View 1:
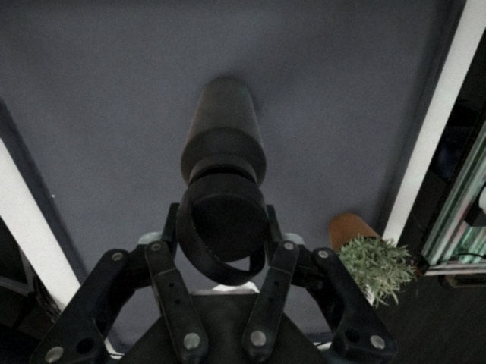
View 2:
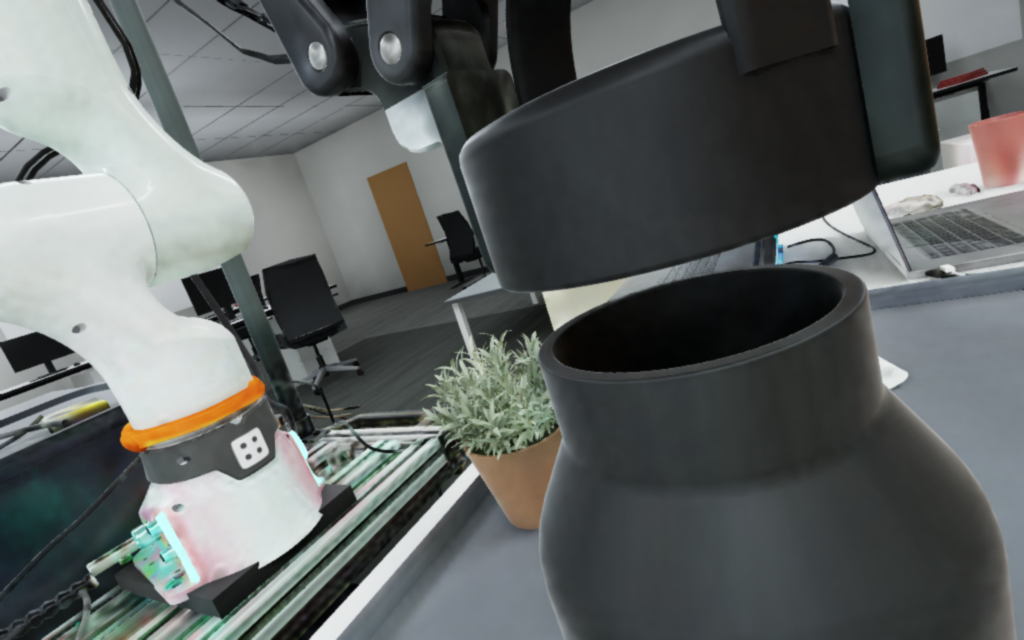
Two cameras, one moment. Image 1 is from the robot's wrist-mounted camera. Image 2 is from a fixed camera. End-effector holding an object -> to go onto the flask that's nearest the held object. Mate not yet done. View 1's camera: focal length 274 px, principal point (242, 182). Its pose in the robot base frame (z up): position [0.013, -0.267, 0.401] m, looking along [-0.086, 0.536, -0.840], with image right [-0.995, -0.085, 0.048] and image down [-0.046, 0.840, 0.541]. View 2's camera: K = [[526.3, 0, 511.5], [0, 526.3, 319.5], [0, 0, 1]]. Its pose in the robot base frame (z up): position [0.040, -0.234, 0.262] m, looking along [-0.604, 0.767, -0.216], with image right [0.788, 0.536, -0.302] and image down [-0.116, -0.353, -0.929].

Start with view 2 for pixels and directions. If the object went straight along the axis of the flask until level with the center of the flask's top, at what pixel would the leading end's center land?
(686, 306)

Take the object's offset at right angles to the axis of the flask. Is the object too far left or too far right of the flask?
right

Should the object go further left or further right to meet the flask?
left

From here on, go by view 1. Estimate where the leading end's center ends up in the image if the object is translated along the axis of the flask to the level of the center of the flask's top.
(223, 198)

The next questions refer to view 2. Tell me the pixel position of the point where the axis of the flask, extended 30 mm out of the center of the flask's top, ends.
(639, 134)

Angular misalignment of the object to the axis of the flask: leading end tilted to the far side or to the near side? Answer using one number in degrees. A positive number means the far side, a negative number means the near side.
0

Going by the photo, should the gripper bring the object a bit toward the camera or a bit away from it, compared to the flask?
A bit toward the camera, 3.4 mm.

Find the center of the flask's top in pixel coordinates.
(683, 312)

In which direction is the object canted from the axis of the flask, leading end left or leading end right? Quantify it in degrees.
right, 1°

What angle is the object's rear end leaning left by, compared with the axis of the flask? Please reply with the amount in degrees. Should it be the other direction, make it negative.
+1

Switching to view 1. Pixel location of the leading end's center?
(223, 209)

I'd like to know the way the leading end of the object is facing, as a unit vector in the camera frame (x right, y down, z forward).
[-0.06, -0.54, 0.84]

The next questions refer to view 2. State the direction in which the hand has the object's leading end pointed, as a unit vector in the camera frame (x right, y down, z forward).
[0.31, 0.93, 0.21]

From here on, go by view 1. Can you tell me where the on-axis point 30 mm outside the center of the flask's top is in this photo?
(222, 220)

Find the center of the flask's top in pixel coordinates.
(223, 194)

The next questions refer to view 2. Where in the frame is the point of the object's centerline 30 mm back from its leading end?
(621, 50)

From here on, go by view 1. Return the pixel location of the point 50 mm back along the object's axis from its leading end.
(223, 265)

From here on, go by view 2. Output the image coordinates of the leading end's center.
(668, 233)
